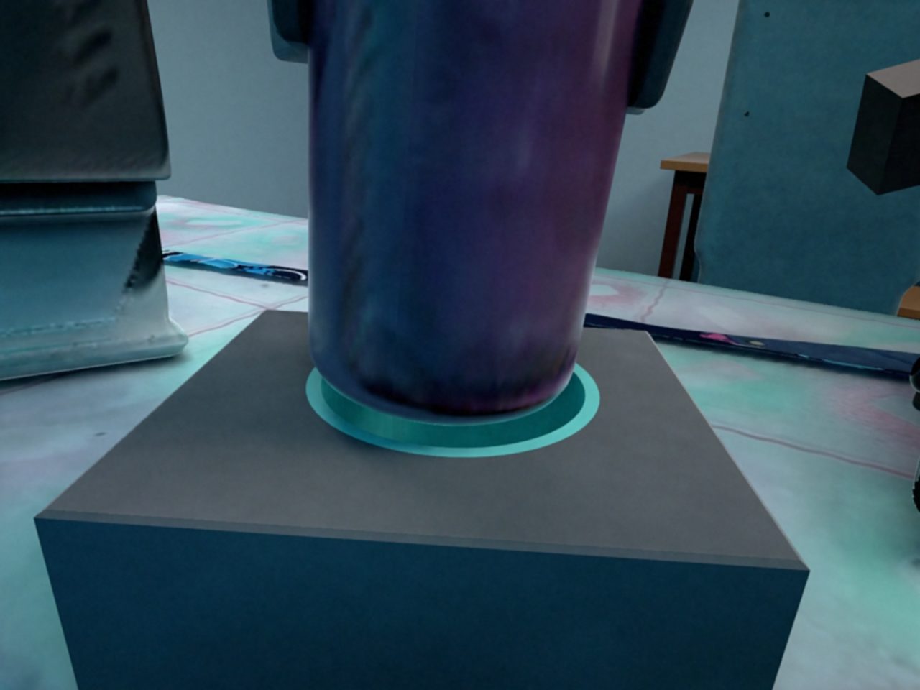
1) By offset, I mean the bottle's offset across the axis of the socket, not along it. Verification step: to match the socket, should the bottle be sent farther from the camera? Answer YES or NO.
YES
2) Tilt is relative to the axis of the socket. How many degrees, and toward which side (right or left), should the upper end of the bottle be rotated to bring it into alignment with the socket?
4° to the left
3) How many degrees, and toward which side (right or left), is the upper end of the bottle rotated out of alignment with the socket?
4° to the right
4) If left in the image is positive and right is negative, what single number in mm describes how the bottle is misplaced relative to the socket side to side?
+2 mm
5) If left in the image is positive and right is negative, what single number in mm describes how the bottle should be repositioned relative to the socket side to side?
-2 mm
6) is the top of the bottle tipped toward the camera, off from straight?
yes
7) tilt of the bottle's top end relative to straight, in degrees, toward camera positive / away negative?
+3°
